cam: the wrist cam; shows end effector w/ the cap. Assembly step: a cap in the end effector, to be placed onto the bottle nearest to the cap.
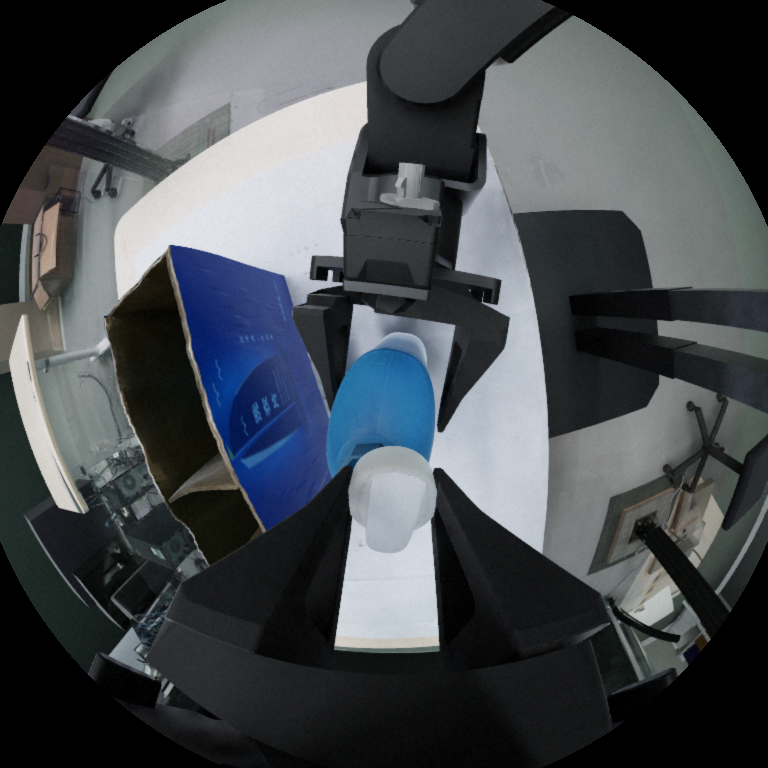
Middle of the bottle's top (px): (368, 482)
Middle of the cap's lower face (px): (392, 480)
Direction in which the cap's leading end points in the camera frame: [0.03, -0.30, 0.95]
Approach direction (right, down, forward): [0.11, -0.23, 0.97]
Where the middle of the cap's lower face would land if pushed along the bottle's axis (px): (393, 477)
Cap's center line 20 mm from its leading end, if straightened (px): (387, 512)

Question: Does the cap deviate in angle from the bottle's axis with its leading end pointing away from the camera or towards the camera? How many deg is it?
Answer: Towards, 3.0°

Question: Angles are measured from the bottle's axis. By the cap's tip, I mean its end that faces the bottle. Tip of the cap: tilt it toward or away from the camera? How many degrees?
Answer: Away, 3.0°

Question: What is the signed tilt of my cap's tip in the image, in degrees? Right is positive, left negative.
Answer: -5.2°

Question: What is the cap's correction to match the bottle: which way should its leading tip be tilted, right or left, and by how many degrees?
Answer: Right, 5.2 degrees

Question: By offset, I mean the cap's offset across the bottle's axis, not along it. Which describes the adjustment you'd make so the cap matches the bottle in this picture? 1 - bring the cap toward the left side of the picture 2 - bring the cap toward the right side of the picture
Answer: 1

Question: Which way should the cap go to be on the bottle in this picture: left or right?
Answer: left

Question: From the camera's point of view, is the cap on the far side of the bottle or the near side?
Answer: The near side

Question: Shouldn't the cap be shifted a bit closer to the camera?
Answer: No
